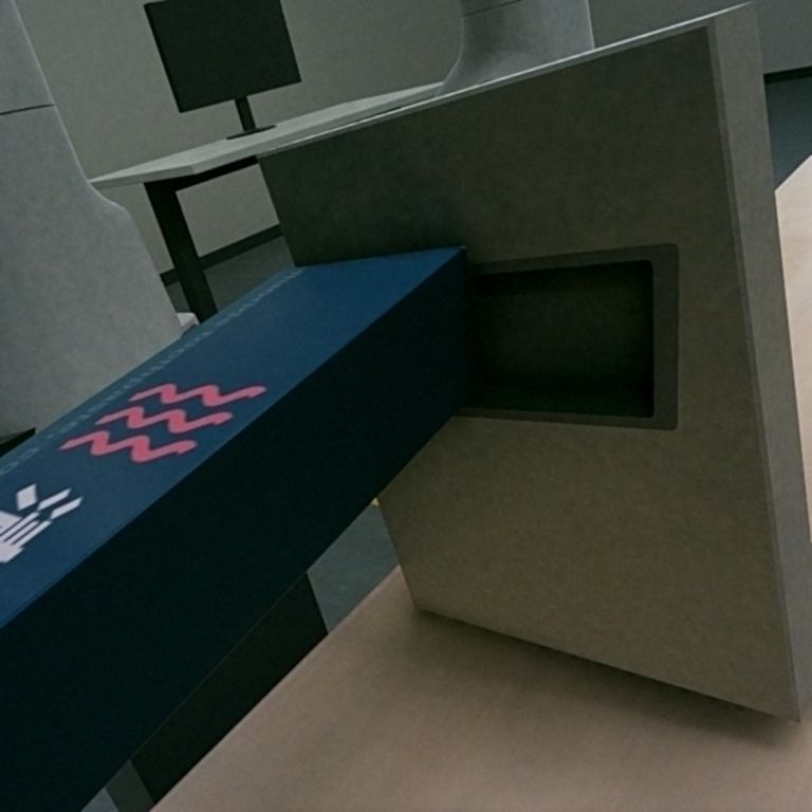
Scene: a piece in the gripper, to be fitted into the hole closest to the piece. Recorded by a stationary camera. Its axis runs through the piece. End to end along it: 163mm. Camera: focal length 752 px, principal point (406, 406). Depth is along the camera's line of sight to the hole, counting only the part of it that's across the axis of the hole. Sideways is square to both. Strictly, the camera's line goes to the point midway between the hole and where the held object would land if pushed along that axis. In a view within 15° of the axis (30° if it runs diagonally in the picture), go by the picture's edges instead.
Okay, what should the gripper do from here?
Tilt the piece's tail end 4.8° toward the top of the picture, pivoting on its leading end. Move the piece 20.0 mm toward the bottom of the picture and 25.1 mm nearer to the camera. Then guide it straight in.
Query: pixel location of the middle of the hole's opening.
(520, 344)
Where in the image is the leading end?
(380, 319)
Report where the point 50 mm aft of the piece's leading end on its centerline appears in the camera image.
(205, 454)
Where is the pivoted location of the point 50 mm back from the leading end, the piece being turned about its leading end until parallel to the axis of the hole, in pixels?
(193, 432)
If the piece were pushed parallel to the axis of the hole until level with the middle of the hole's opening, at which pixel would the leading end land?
(390, 313)
